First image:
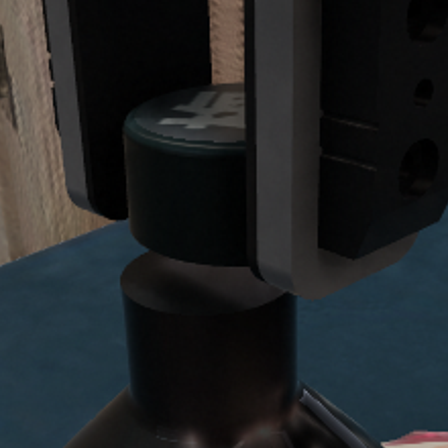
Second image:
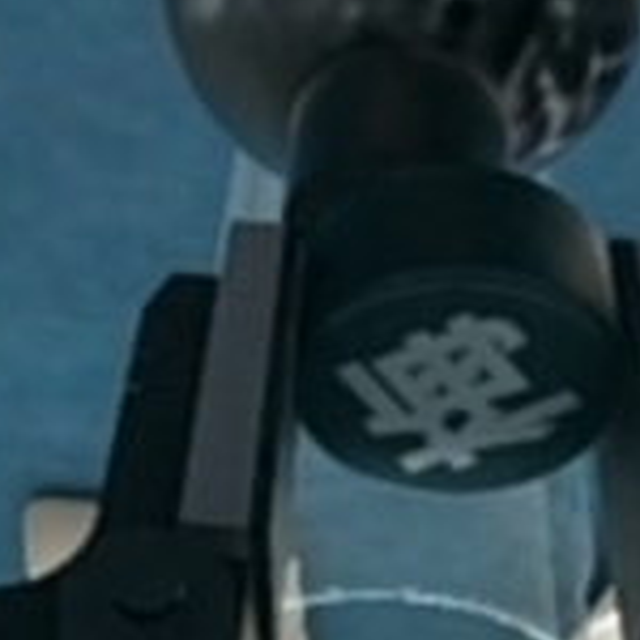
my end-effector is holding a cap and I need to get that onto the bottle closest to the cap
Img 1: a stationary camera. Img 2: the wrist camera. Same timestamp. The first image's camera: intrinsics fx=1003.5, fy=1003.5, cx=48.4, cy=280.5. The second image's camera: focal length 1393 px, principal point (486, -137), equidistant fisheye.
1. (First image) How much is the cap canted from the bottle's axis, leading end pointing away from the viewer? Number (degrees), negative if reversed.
-1
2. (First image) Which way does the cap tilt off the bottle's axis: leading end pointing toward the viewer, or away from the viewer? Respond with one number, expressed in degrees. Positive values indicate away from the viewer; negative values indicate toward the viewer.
-1
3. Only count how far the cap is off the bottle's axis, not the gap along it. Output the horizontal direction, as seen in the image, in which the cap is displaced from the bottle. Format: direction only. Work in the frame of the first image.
right
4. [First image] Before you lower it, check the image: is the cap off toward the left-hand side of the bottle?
No
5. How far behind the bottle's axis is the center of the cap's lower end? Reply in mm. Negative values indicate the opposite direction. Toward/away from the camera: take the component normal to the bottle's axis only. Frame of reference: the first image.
-2
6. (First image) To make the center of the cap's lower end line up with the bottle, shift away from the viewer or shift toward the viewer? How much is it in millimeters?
away, 2 mm
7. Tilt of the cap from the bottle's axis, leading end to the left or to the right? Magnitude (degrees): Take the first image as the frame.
left, 1 degree
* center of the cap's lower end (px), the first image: (243, 221)
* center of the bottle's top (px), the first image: (207, 274)
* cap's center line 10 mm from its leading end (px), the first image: (242, 147)
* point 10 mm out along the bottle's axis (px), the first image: (203, 206)
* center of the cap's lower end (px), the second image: (453, 284)
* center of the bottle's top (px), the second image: (399, 238)
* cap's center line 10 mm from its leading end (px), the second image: (456, 358)
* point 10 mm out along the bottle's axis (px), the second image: (398, 308)
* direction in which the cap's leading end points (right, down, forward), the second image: [-0.04, -0.43, 0.90]
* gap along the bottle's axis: 9 mm
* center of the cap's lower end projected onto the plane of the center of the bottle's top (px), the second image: (451, 225)
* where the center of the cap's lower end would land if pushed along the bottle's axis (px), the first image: (245, 280)
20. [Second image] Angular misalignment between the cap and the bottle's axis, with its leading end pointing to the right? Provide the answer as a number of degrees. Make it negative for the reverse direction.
0
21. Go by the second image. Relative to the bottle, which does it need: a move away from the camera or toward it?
away
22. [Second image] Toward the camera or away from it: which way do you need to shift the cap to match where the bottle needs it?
Away
